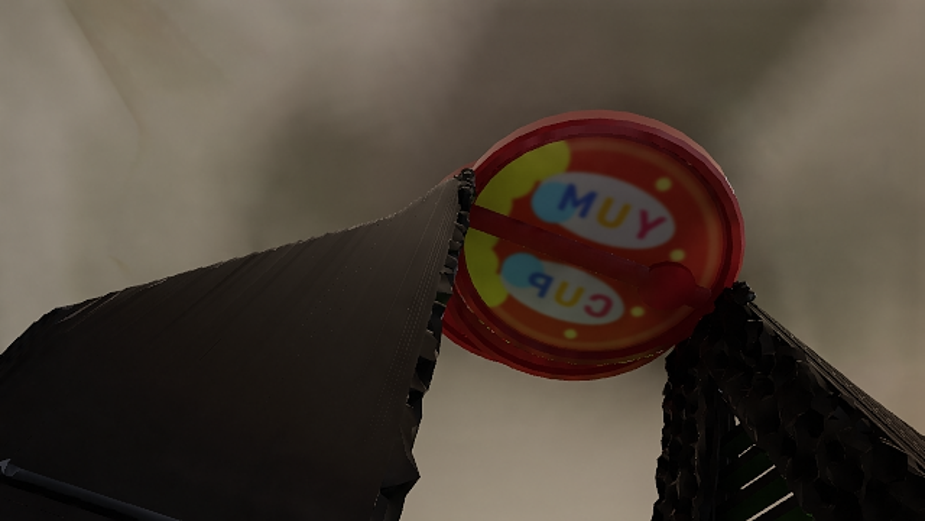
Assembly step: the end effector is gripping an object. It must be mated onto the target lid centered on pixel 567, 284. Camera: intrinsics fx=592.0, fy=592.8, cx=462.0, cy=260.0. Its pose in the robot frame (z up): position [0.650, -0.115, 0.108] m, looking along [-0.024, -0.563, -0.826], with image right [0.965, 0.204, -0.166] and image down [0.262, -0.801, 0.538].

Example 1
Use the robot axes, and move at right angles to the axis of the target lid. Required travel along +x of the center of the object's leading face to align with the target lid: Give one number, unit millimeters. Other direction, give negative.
-0.5
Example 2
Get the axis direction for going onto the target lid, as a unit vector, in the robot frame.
[0.00, 0.00, -1.00]
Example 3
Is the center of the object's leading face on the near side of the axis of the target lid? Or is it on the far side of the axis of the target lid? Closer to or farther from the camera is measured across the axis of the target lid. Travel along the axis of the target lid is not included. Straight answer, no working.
Near side
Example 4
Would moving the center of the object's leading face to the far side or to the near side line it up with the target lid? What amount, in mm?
Far side, 10.0 mm
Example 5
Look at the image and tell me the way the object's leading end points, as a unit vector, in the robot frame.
[-0.01, 0.02, -1.00]
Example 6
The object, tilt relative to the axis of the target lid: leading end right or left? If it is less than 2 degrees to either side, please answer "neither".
neither
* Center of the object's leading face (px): [588, 246]
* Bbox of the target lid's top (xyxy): [438, 164, 704, 379]
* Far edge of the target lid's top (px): [567, 381]
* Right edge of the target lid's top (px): [707, 287]
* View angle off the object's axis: 32 degrees
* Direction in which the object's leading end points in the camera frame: [0.16, -0.55, 0.82]
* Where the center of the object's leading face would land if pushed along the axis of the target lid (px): [587, 239]
